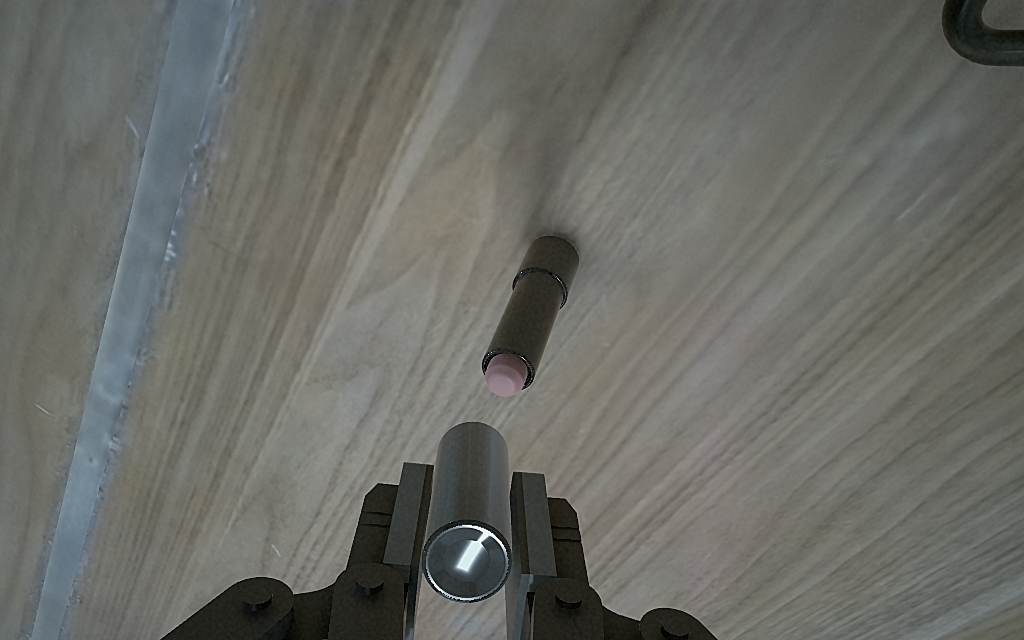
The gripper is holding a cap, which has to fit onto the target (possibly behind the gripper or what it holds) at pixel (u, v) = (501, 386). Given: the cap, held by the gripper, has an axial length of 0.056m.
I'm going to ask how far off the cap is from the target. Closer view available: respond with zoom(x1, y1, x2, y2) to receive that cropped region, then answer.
zoom(350, 330, 590, 570)
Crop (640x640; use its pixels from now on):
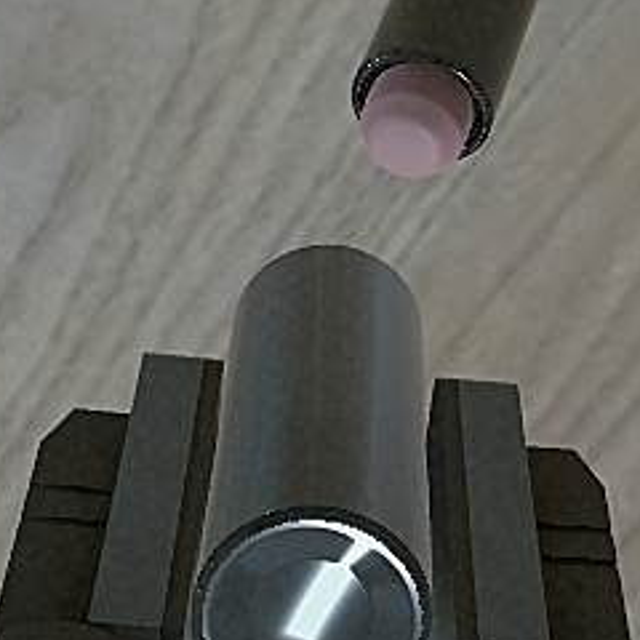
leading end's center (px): (327, 334)
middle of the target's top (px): (404, 149)
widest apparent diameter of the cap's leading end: 191 px
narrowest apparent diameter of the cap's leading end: 178 px
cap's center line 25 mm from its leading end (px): (321, 443)
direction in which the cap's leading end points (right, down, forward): [-0.02, -0.23, 0.97]
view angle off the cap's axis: 22°
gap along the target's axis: 27.9 mm
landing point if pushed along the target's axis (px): (401, 150)
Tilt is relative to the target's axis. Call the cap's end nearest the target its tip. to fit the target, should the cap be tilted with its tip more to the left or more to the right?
right
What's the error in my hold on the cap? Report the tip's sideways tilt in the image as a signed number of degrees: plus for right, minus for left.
-7°
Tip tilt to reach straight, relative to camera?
28° toward the camera.
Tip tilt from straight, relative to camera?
28° away from the camera.
